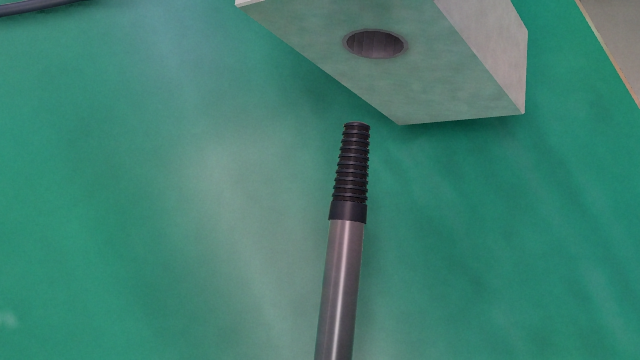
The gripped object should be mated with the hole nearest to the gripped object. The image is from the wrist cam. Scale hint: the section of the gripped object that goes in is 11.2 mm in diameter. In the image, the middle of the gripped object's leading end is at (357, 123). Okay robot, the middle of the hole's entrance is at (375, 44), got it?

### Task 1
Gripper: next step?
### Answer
Swing the gripped object's tail end 5° toward the viewer, pivoting on its leading end. Move the gripped object 2.9 mm to the right and 12.5 mm toward the viewer. Then push it straight in.
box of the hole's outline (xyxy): [346, 30, 403, 57]
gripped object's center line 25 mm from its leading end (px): (349, 202)
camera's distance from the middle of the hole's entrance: 17.7 cm
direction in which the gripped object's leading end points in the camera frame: [0.11, -0.98, 0.14]
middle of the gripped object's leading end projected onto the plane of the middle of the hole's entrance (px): (363, 61)
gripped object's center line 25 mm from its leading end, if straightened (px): (348, 201)
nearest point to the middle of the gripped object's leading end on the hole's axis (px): (368, 110)
